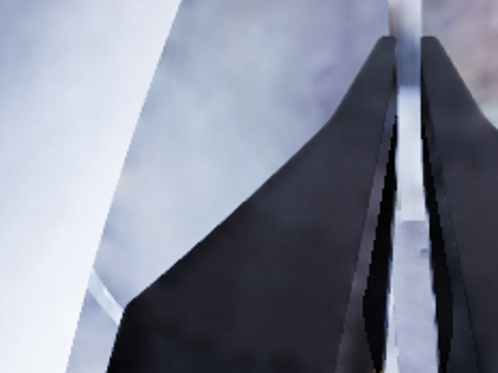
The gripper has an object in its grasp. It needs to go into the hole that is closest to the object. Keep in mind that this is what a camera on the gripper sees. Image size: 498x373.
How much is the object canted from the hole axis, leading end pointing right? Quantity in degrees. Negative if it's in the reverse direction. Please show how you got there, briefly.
Leading end at [414, 217]
50 mm back along its center line: [412, 80]
If it were straight, that would be at [413, 88]
The difference has a component of 1.8 px left
At about 5.09 px/mm, that's 1.8 / 5.09 = 0.4 mm
Its rear end leans asin(0.4 / 50) = 0° that way
Final answer: 0
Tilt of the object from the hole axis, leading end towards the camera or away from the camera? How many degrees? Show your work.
If it were straight, the object would be seen about 31° from end-on
It's seen about 33° from end-on
Its rear end leans 33 - 31 = 2° away from the camera, so its leading end points towards the camera
Final answer: 2° towards
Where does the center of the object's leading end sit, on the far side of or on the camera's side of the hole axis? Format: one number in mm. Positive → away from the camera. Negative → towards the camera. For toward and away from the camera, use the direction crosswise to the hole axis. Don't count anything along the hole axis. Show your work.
Leading end at [414, 217], hole at [437, 241]
Gap along the axis ≈ 8.3 mm
Pushed straight in, it lands at [414, 232]
Its miss has a component of 8.5 px away from the camera
Scale that way ≈ 3.14 px/mm
Offset = 8.5 / 3.14 = 2.7 mm
Final answer: 2.7
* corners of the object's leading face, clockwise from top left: [402, 214], [425, 214], [426, 220], [402, 220]
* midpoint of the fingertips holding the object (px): [408, 58]
